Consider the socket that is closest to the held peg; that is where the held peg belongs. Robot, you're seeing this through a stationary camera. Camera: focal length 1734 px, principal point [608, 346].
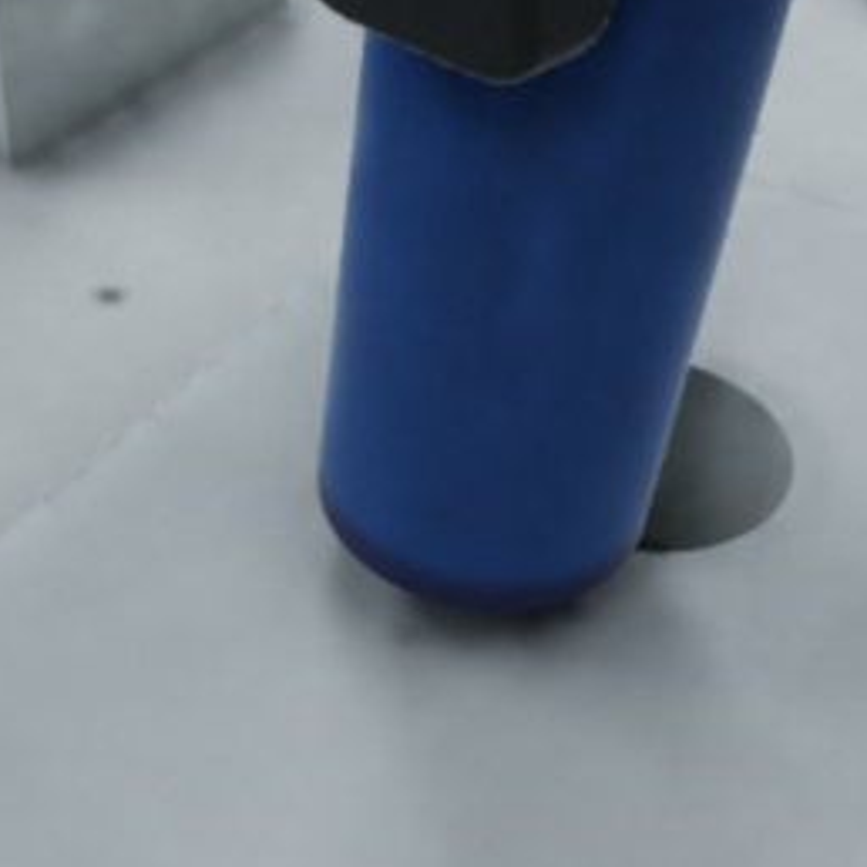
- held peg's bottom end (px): [482, 491]
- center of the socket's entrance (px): [638, 444]
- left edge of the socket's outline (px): [481, 428]
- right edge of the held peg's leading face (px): [644, 519]
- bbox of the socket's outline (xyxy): [483, 353, 792, 549]
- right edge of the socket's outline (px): [793, 460]
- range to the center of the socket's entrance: 9.4 cm
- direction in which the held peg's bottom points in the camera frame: [-0.18, 0.75, 0.63]
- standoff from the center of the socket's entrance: 3.0 mm
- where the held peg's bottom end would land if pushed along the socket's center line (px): [479, 538]
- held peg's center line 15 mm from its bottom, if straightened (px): [500, 229]

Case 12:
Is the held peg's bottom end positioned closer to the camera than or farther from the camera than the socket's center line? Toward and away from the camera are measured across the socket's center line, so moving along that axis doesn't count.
closer

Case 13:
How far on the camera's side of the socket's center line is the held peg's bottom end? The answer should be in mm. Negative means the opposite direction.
8.8

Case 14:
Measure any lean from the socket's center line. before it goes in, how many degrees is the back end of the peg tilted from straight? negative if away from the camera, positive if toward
+4.6°

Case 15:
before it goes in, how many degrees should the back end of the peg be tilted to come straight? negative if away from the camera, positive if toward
-4.6°

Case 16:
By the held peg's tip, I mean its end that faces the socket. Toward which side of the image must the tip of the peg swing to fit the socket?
Right

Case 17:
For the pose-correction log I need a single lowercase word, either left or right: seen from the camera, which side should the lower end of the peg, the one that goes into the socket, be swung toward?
right

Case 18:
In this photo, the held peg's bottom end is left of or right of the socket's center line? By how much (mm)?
7.7 mm left

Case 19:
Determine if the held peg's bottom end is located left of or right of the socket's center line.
left
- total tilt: 7.1 degrees
